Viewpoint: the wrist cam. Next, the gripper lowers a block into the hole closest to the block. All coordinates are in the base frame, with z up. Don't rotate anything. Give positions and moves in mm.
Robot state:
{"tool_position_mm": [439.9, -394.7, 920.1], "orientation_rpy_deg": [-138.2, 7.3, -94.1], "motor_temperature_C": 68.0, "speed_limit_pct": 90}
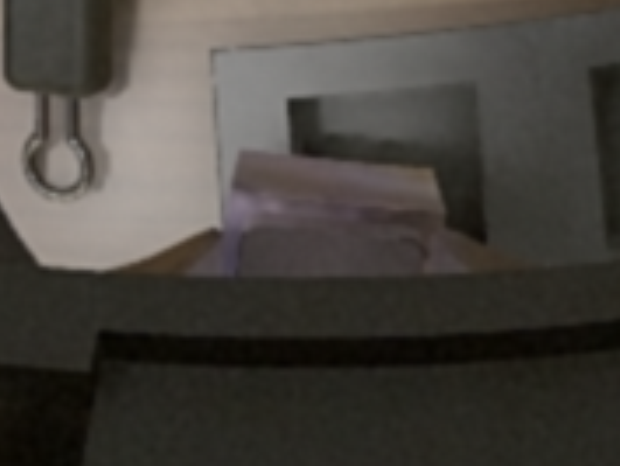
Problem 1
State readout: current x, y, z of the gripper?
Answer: [439.9, -394.7, 920.1]
